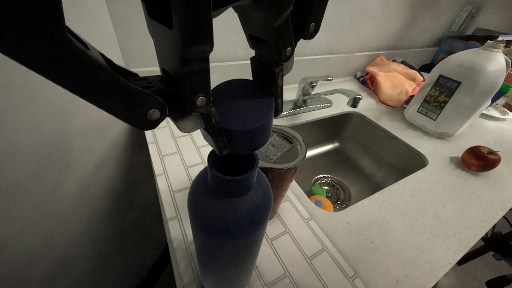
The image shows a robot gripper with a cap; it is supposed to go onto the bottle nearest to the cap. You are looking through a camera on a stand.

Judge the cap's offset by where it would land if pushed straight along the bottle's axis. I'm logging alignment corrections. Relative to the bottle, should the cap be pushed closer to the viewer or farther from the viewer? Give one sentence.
It should be pushed closer to the viewer.
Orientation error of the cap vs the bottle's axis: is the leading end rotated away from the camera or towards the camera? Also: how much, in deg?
17° away
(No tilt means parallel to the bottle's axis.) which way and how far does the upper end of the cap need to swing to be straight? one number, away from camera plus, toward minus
+17°
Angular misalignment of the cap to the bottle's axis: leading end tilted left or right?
Right
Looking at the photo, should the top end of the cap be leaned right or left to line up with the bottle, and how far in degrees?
Right, 7°
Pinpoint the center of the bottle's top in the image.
(233, 158)
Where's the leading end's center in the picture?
(242, 128)
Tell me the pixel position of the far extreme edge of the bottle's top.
(234, 142)
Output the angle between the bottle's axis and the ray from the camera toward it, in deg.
45
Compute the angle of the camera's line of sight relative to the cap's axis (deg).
36
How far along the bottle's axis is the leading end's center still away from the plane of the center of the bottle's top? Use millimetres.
17.1 mm
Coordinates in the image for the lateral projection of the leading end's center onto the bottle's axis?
(234, 140)
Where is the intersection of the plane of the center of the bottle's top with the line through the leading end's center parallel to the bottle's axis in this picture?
(240, 146)
